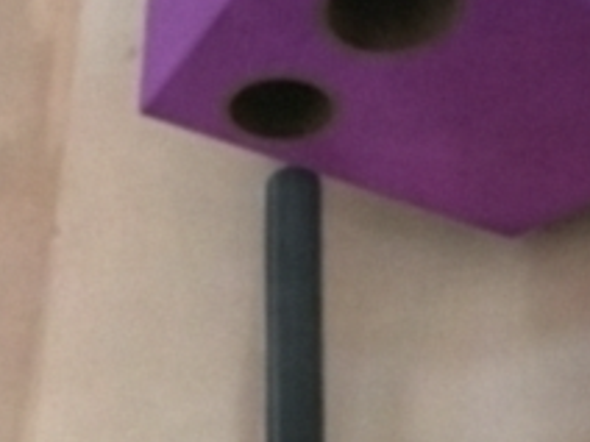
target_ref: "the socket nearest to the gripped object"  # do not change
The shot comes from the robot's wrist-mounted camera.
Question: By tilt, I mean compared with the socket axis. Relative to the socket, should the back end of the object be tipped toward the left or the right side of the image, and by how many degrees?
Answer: Toward the left side, 4 degrees

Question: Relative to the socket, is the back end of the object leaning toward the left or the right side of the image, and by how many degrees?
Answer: Toward the right side, 4 degrees

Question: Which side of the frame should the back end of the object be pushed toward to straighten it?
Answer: Left

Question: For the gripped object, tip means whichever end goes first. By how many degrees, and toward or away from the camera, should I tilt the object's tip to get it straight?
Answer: 9 degrees, away from the camera.

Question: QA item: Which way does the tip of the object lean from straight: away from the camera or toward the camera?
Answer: The tip leans 9° toward the camera.

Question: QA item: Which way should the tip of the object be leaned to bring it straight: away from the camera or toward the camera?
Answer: The tip should be leaned 9° away from the camera.

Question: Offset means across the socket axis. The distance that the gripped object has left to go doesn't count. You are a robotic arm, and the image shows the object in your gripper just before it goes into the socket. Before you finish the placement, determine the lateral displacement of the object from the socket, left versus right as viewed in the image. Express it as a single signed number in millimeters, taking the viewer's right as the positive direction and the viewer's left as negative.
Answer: +1.9 mm

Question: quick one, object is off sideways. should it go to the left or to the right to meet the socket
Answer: to the left

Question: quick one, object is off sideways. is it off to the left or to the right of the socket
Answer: to the right

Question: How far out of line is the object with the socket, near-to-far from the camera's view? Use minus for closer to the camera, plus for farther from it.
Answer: -3.0 mm

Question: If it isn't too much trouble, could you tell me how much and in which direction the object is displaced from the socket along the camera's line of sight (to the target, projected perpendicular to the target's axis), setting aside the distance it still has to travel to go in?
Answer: 3.0 mm toward the camera
